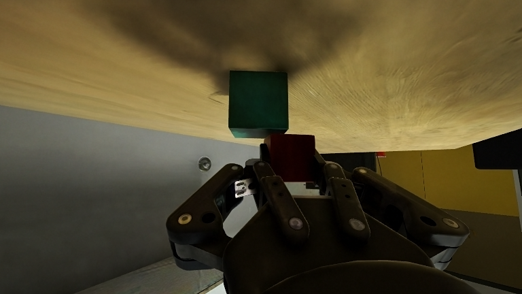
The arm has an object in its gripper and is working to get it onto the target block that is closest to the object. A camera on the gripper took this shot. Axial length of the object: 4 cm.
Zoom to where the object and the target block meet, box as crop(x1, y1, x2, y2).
crop(200, 60, 420, 280)
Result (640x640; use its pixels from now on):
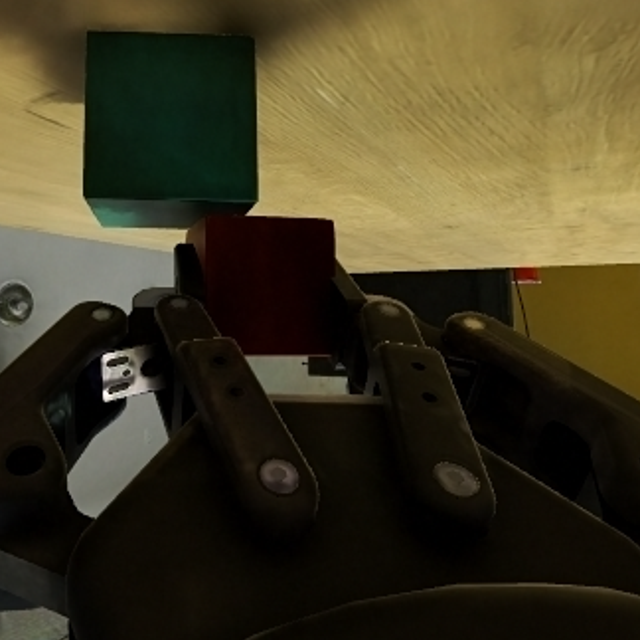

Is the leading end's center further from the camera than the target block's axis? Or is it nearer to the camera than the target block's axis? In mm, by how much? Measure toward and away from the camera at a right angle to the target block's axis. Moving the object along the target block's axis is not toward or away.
Unclear from this view: probably between 10.0 mm nearer and 4.0 mm further. I'd look again from closer, or from another side.

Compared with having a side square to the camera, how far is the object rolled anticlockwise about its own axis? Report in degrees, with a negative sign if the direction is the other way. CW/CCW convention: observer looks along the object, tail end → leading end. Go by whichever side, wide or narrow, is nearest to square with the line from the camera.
-16

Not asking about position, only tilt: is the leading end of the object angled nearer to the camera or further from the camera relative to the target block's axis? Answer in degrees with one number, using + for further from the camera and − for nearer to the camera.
-1

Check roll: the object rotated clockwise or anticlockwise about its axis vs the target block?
Clockwise

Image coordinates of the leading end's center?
(252, 225)

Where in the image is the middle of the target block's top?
(169, 217)

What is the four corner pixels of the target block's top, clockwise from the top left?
(81, 199), (260, 203), (233, 230), (100, 228)

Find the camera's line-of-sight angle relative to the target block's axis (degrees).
80°

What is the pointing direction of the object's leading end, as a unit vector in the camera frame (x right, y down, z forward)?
[0.01, -0.99, 0.10]

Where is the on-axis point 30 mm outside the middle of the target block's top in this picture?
(168, 309)

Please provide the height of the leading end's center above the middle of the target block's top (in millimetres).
2.9 mm

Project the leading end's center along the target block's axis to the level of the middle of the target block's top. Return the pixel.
(252, 216)
